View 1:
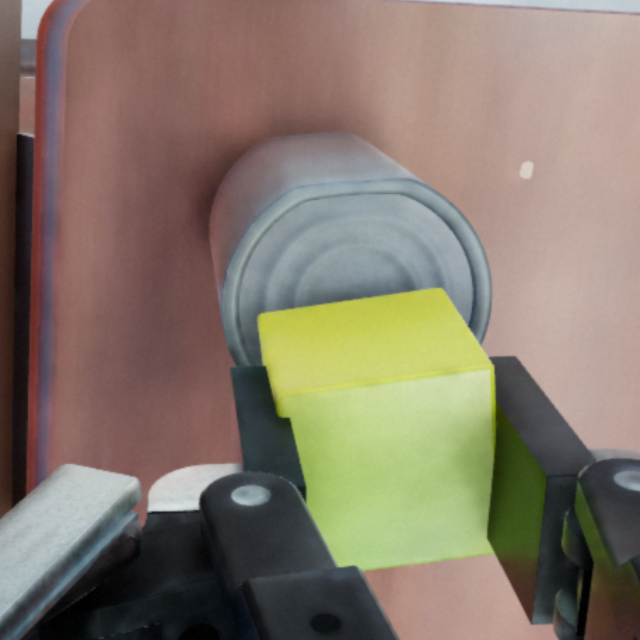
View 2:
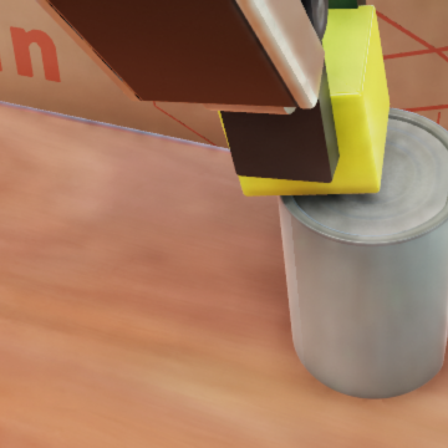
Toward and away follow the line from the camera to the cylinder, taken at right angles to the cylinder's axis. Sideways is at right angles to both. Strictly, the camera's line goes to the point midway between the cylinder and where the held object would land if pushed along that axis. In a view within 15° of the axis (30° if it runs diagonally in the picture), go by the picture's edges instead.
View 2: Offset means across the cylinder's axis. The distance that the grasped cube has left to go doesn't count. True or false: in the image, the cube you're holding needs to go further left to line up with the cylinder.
False
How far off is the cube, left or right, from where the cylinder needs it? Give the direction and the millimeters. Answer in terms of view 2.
11.7 mm left
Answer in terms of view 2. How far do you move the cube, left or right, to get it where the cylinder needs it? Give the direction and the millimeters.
11.7 mm right
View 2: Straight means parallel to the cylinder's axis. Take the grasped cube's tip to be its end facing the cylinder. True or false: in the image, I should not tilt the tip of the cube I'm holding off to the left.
False
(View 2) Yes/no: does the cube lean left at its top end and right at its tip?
yes
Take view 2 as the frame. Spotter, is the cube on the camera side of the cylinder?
No
